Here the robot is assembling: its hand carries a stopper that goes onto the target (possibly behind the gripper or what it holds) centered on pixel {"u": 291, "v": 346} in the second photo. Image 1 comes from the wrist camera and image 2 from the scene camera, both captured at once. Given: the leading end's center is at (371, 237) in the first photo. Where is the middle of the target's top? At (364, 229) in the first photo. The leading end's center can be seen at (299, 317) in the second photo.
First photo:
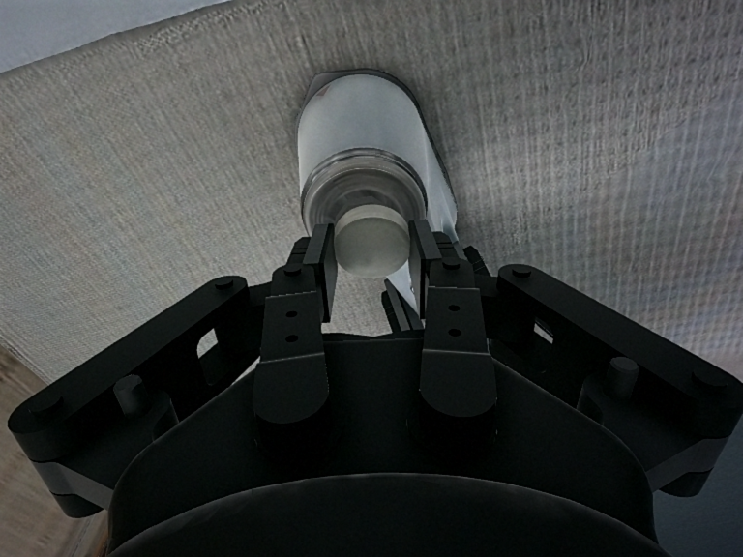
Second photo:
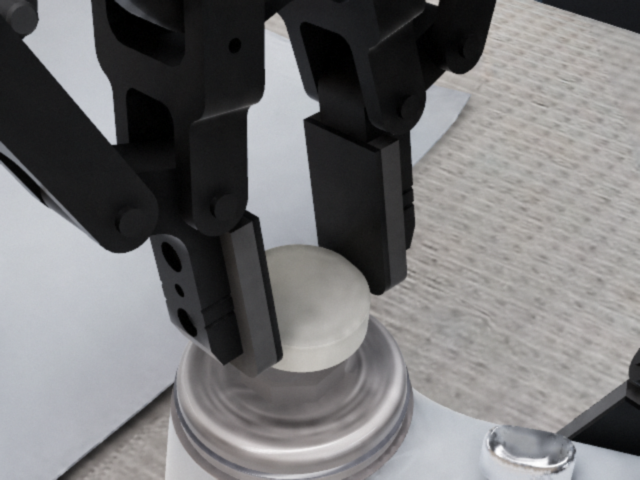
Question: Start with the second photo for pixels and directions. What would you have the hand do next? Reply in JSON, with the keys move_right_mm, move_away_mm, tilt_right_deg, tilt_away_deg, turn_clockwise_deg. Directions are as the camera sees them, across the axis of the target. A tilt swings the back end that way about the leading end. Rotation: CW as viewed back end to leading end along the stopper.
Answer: {"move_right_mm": -1.8, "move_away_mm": -2.0, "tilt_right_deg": -3, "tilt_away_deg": 4, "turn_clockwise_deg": 0}
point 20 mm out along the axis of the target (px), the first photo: (365, 256)
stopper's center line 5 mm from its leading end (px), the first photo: (372, 244)
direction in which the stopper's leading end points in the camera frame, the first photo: [-0.03, -0.67, 0.74]
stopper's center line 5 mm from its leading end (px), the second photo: (300, 302)
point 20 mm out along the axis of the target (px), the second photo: (290, 281)
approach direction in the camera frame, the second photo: [-0.01, 0.75, 0.66]
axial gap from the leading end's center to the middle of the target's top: 7 mm
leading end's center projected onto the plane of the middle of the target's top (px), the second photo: (299, 340)
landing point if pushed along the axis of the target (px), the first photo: (371, 228)
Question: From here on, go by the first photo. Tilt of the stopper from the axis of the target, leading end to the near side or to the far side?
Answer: near side
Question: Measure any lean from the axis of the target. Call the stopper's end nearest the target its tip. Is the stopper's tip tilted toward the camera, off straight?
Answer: Yes.
